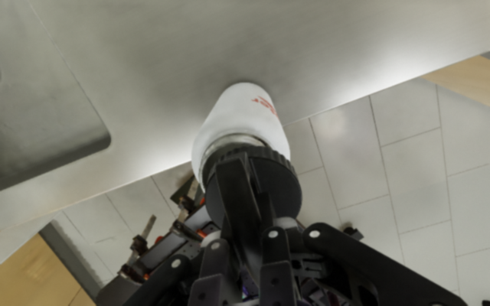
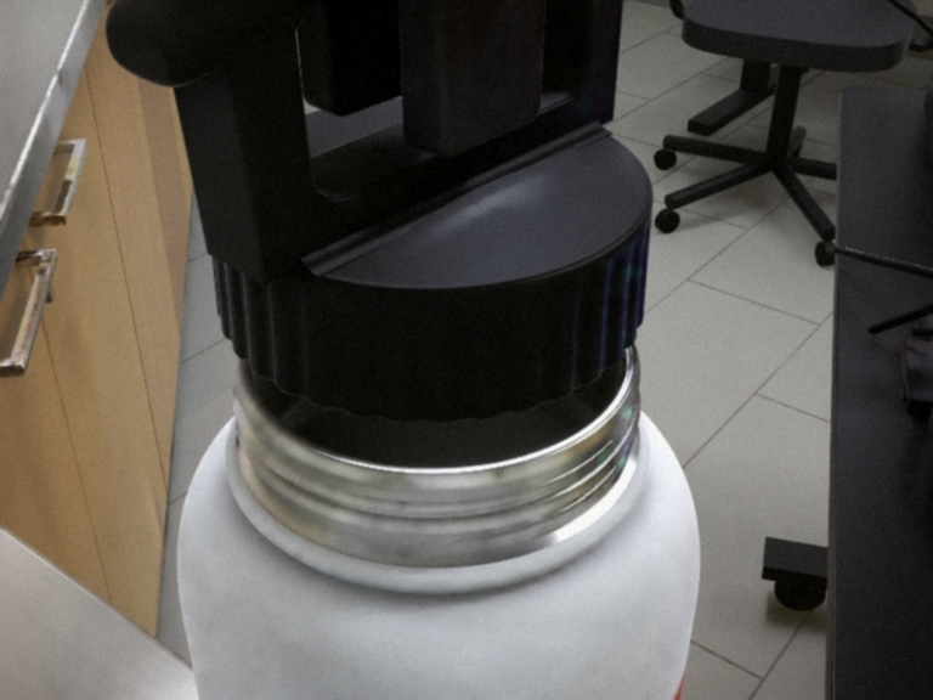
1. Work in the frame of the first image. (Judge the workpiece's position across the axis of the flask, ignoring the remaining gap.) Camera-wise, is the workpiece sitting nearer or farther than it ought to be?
farther
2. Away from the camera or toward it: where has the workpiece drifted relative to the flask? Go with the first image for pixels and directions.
Away from it
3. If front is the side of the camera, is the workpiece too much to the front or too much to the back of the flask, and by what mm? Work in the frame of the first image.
Too much to the back, 5 mm.
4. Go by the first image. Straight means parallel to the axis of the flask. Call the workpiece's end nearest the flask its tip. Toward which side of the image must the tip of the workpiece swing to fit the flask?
Left
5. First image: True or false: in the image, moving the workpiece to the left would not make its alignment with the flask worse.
True
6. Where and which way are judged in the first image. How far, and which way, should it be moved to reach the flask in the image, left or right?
11 mm left
